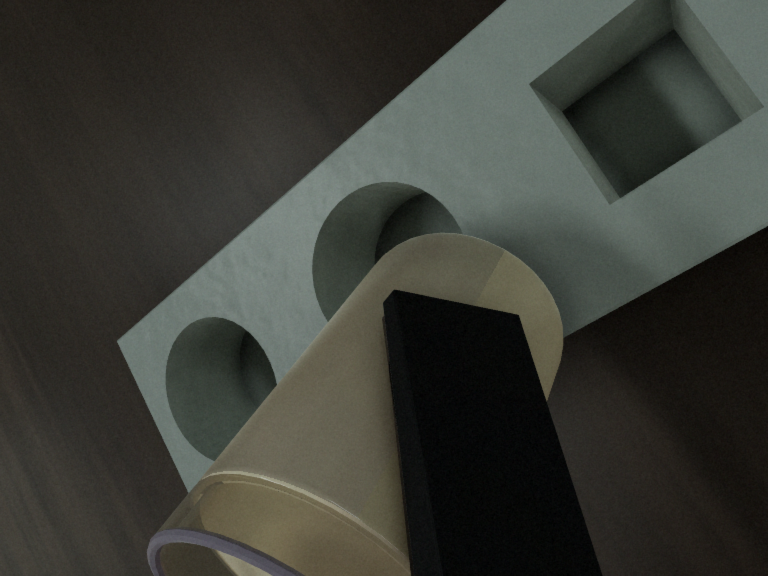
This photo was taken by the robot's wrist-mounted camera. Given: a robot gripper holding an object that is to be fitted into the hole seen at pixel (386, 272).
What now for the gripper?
Tilt the object's back end 28° up in the image and 10° towards the camera, pivoting on its leading end. Shift the object 16.0 mm up in the image and 24.8 mm away from the camera. Then guide it straight in.
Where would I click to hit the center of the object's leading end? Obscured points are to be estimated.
(463, 315)
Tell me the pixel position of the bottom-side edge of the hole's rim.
(406, 359)
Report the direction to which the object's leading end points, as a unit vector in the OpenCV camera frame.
[0.43, -0.57, 0.70]
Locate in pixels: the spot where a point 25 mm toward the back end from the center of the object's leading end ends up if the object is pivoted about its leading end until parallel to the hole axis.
(422, 330)
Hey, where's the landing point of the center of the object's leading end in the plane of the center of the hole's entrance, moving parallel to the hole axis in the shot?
(479, 310)
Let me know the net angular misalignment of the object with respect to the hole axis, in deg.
30
